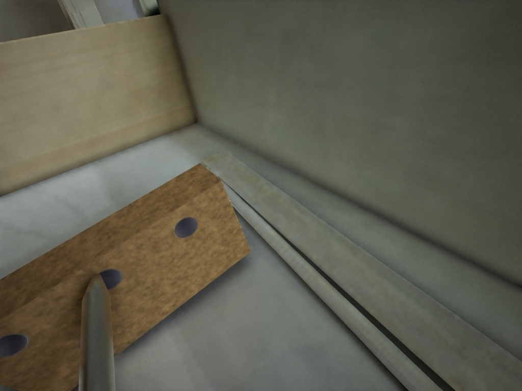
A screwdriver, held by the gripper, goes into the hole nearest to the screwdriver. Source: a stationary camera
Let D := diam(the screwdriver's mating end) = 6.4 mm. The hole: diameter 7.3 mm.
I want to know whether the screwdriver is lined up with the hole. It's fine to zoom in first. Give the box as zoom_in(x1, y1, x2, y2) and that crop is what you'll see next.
zoom_in(0, 210, 170, 380)
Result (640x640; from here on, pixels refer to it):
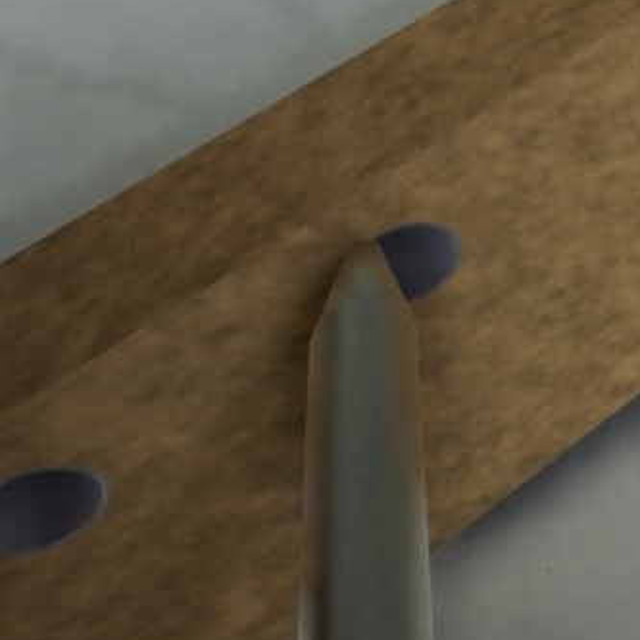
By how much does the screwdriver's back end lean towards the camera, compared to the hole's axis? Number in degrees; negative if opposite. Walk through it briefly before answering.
Leading end at (363, 249)
20 mm back along its center line: (366, 496)
If it were straight, that would be at (417, 452)
The difference has a component of 24.2 px further from the camera
At about 10.63 px/mm, that's 24.2 / 10.63 = 2.3 mm
Its back end leans asin(2.3 / 20) = 7° that way, so its leading end points nearer to the camera
=> -7
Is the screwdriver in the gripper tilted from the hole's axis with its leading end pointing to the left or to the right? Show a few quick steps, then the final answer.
Leading end at (363, 249)
20 mm back along its center line: (366, 496)
If it were straight, that would be at (417, 452)
The difference has a component of 63.0 px to the left
At about 20.06 px/mm, that's 63.0 / 20.06 = 3.1 mm
Its back end leans asin(3.1 / 20) = 9° that way, so its leading end points to the right
=> right
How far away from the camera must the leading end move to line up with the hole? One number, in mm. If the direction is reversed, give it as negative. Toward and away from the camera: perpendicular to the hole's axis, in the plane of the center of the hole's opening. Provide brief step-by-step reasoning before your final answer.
Leading end at (363, 249), hole at (406, 264)
Gap along the axis ≈ 1.2 mm
Pushed straight in, it lands at (360, 238)
Its miss has a component of 39.4 px nearer to the camera
Scale that way ≈ 9.72 px/mm
Offset = 39.4 / 9.72 = 4.1 mm
=> 4.1
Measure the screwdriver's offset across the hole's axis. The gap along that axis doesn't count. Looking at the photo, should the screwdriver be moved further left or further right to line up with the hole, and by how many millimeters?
Further right, 2.4 mm
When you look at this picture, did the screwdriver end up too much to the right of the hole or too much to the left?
left
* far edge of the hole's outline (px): (415, 297)
